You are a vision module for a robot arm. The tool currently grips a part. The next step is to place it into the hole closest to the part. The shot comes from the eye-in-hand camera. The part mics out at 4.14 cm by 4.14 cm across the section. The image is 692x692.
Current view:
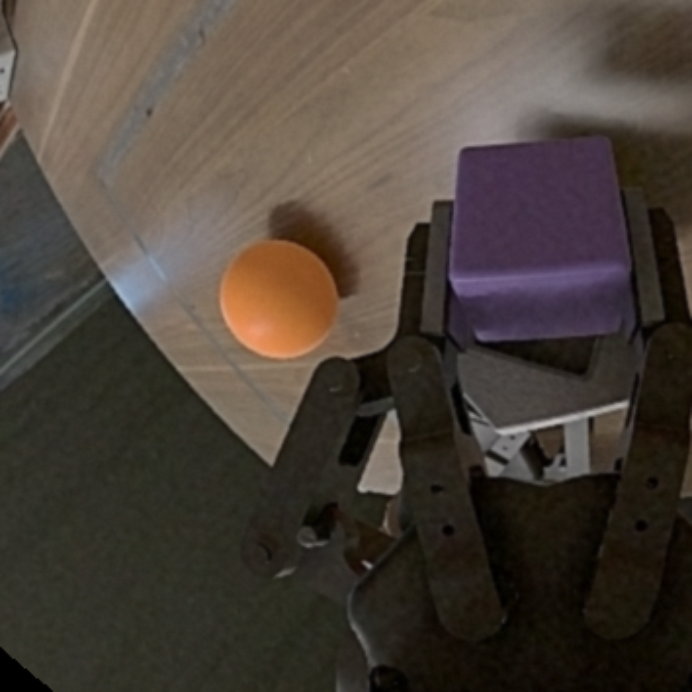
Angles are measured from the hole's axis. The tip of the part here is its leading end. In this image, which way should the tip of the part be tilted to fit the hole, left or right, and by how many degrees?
Left, 2 degrees

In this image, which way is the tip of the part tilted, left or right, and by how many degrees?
Right, 2 degrees

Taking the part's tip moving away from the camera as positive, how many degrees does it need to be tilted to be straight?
7°

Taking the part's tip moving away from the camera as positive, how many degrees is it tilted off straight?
-7°

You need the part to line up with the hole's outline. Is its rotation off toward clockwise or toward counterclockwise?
It's off toward counterclockwise.

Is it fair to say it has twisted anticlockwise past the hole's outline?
Yes

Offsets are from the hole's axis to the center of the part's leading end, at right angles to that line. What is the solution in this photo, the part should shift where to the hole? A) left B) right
A

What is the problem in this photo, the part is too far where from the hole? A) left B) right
B

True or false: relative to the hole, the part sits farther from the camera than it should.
True

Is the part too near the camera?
No

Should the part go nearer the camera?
Yes
